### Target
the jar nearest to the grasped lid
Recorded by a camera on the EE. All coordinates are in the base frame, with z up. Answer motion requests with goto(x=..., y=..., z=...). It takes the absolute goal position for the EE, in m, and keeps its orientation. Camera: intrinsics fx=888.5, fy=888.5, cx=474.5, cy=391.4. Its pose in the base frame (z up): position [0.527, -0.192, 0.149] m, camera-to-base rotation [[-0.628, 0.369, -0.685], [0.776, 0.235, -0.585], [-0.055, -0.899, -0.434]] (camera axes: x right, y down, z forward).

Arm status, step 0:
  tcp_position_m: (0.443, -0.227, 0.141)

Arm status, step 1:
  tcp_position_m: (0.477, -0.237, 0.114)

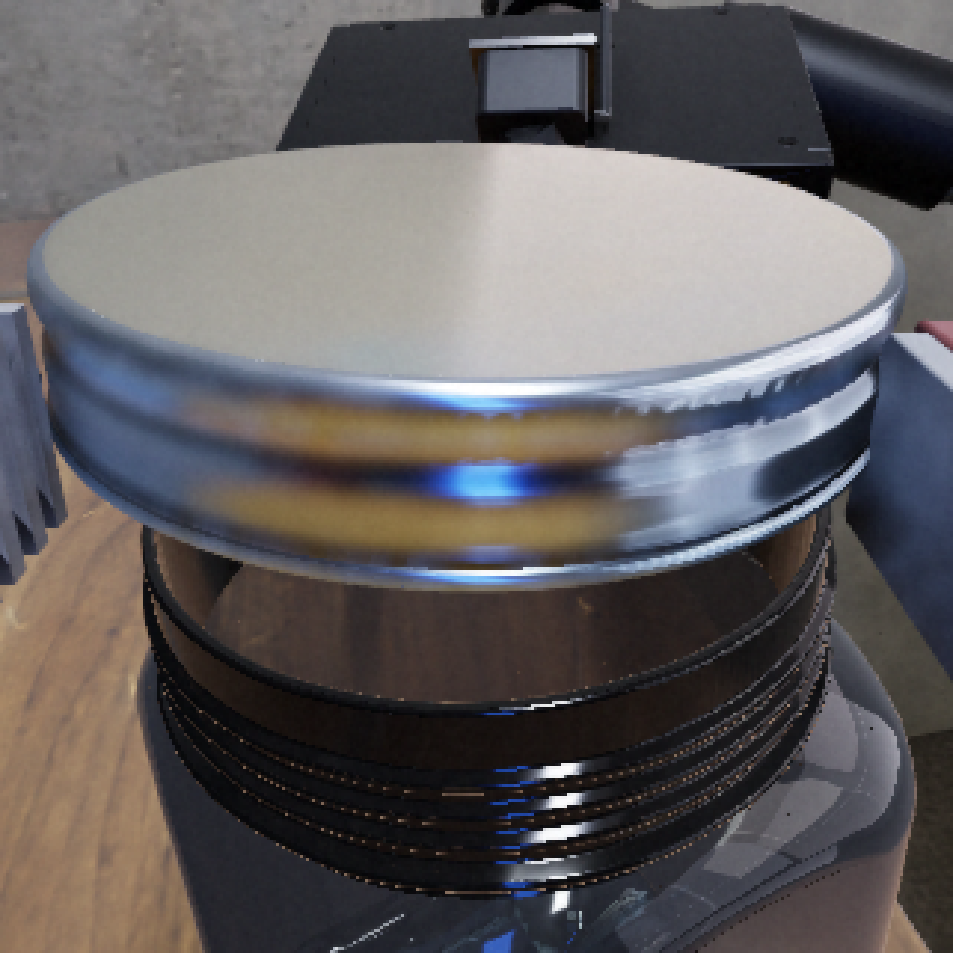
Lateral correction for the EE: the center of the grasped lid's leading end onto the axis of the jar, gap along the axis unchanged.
goto(x=0.476, y=-0.237, z=0.114)
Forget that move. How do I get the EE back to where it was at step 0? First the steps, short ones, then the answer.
Now at (0.477, -0.237, 0.114)
Move by (-0.034, 0.010, 0.027)
x: 0.477 - 0.034 = 0.443
y: -0.237 + 0.010 = -0.227
z: 0.114 + 0.027 = 0.141
Answer: goto(x=0.443, y=-0.227, z=0.141)
